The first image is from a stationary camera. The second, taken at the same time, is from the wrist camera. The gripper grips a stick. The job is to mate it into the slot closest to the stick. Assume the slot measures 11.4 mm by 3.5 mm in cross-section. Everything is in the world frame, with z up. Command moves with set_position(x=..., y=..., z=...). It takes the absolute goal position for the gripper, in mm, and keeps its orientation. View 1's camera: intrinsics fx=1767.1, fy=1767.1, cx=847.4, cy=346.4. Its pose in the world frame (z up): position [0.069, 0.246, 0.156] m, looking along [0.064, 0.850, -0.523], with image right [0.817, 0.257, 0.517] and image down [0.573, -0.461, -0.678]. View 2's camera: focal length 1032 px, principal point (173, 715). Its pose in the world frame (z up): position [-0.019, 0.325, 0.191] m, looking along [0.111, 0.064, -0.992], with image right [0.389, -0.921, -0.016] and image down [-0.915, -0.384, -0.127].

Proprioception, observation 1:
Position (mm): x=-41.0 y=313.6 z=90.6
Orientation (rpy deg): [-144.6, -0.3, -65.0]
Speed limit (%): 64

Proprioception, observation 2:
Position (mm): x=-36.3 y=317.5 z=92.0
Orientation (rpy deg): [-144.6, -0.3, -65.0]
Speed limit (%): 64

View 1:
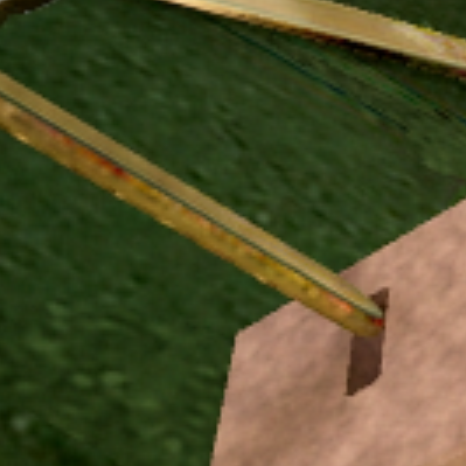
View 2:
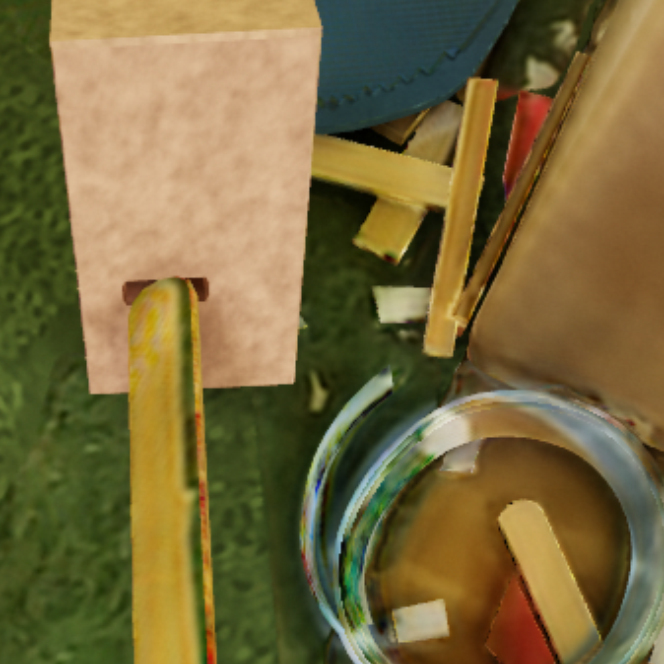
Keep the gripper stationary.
set_position(x=-36.3, y=317.5, z=92.0)
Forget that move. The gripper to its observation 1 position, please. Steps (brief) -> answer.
Now at x=-36.3 y=317.5 z=92.0
Move by x=-4.7 y=-3.9 z=-1.4
x: -36.3 - 4.7 = -41.0
y: 317.5 - 3.9 = 313.6
z: 92.0 - 1.4 = 90.6
Answer: set_position(x=-41.0, y=313.6, z=90.6)
